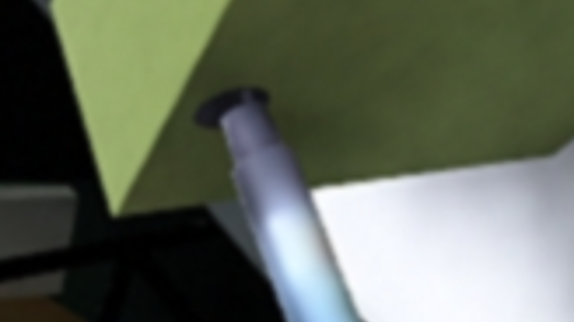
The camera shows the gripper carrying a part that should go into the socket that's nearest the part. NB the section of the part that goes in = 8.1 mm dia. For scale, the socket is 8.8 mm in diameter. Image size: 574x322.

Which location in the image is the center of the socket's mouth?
[232, 108]
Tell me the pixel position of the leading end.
[244, 113]
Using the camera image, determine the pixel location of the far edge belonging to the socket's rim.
[236, 122]
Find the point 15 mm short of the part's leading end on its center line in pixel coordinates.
[287, 226]
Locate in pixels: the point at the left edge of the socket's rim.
[198, 119]
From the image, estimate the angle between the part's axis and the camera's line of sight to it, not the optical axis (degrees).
68
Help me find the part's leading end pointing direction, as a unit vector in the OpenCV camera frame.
[-0.35, -0.92, 0.16]
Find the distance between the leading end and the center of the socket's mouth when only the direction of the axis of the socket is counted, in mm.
3.2
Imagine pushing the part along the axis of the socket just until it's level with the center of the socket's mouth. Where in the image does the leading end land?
[236, 90]
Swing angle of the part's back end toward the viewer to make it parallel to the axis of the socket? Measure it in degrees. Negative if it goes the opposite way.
3
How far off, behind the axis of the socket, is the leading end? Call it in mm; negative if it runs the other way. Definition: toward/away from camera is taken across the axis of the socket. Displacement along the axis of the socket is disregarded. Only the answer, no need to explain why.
-4.4
